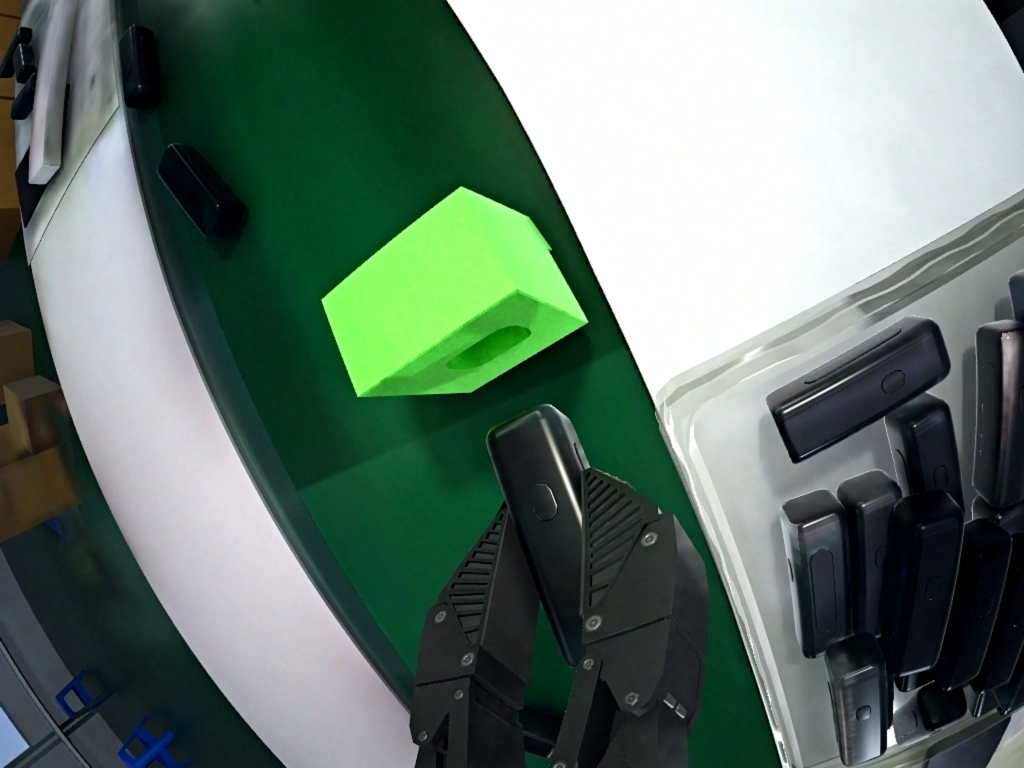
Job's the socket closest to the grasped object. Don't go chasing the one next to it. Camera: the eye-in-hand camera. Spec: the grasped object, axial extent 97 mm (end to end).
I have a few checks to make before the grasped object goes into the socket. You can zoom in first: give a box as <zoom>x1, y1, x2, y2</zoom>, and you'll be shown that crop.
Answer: <zoom>380, 260, 750, 630</zoom>
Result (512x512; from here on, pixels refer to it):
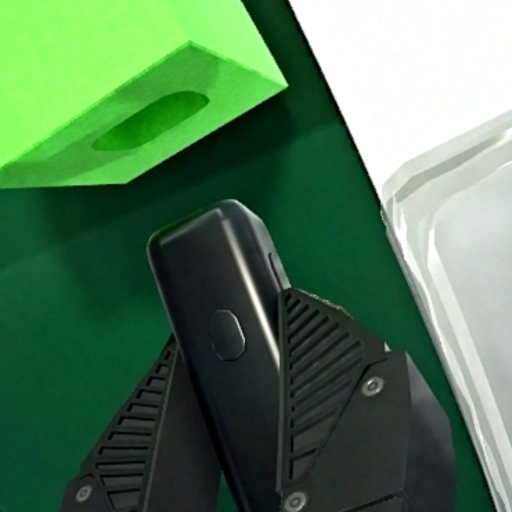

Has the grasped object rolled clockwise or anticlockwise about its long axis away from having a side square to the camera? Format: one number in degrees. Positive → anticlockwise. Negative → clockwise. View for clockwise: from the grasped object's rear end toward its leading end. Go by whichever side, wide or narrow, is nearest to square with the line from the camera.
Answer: 15

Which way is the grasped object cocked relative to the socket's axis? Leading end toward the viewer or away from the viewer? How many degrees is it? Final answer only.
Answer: 14° away

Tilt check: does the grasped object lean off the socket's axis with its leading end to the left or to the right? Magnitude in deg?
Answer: 5° right

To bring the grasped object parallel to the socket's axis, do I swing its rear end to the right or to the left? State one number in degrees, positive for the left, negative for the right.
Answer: -5

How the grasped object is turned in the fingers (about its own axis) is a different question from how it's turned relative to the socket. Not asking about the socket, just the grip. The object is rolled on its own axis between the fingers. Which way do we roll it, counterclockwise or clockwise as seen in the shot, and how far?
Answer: Counterclockwise, 7°

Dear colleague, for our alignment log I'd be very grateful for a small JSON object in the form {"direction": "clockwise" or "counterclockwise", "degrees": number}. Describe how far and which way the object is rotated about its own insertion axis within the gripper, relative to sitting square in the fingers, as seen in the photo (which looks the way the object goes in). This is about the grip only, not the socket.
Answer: {"direction": "clockwise", "degrees": 7}

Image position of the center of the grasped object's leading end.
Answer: (202, 223)

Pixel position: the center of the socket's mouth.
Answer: (152, 122)

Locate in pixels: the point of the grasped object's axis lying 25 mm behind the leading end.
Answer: (231, 301)

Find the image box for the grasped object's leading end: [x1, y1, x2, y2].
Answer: [140, 190, 258, 252]

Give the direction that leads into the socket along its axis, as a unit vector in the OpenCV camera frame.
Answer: [-0.44, -0.88, 0.18]

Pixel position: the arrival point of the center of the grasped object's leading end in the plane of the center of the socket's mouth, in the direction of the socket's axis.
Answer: (152, 123)
